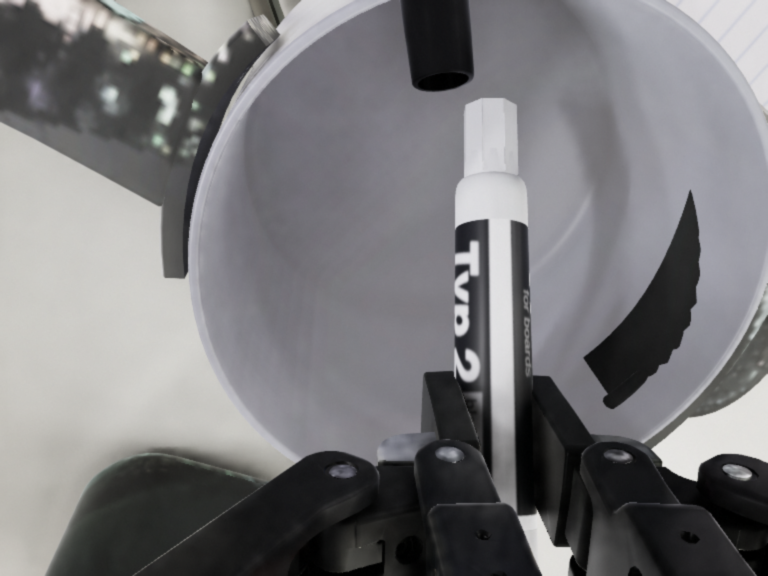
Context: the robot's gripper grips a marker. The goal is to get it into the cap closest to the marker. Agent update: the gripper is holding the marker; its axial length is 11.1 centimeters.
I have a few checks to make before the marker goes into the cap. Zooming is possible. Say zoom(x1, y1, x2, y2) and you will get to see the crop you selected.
zoom(310, 0, 620, 310)
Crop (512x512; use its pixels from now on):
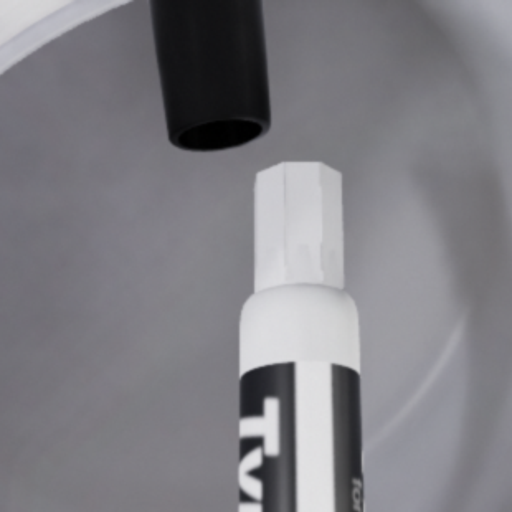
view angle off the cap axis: 71°

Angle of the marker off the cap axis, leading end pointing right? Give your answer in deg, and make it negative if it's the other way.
5

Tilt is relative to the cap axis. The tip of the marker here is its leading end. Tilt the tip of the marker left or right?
Left
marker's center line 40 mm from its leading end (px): (300, 445)
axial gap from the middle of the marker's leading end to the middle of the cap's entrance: 11.3 mm

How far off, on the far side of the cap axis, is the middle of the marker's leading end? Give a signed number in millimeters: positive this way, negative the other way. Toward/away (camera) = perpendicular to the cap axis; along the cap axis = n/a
-8.0

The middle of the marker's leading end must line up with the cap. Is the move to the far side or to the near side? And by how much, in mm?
far side, 8.0 mm
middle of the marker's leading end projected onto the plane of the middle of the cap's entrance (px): (288, 106)
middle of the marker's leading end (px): (297, 181)
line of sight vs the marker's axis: 64°

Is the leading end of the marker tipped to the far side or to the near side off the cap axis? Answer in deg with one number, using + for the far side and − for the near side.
10
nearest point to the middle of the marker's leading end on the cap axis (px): (227, 205)
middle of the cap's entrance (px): (220, 134)
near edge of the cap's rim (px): (217, 120)
